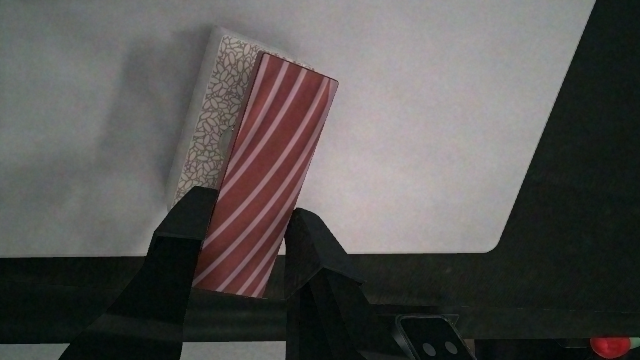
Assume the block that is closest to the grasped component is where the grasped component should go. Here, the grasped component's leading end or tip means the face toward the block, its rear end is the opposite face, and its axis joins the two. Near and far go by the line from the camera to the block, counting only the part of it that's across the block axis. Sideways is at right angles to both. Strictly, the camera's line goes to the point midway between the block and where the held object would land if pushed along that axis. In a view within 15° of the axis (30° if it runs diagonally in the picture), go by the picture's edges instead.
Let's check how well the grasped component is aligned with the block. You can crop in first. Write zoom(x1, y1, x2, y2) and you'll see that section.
zoom(60, 0, 420, 360)
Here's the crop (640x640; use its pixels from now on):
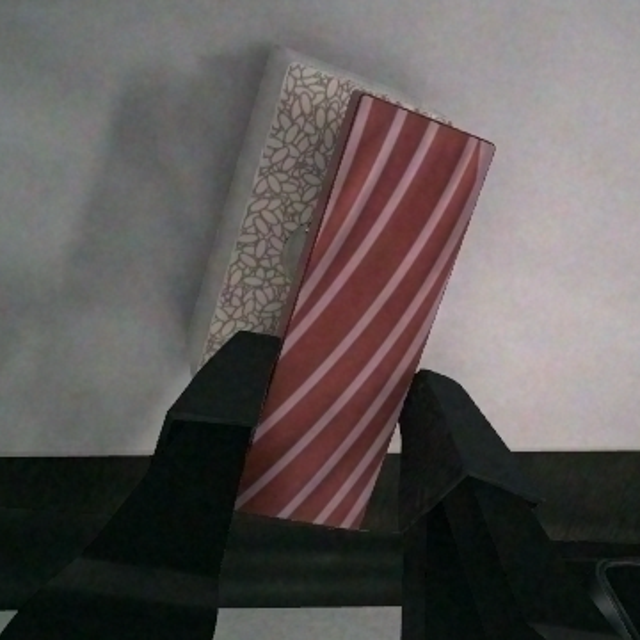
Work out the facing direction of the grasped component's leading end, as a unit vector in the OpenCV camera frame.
[-0.27, -0.31, 0.91]
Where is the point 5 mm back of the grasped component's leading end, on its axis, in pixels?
(356, 321)
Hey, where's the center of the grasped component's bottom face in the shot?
(352, 313)
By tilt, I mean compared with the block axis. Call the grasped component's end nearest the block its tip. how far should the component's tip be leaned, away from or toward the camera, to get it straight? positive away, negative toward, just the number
-9°
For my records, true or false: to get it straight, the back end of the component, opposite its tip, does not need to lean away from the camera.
False
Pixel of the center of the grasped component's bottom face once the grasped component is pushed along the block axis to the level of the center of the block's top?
(324, 265)
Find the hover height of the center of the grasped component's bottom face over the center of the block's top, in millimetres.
24.2 mm
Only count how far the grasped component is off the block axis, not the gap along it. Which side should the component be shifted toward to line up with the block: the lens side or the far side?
the lens side
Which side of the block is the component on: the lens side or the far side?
the far side
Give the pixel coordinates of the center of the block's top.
(320, 258)
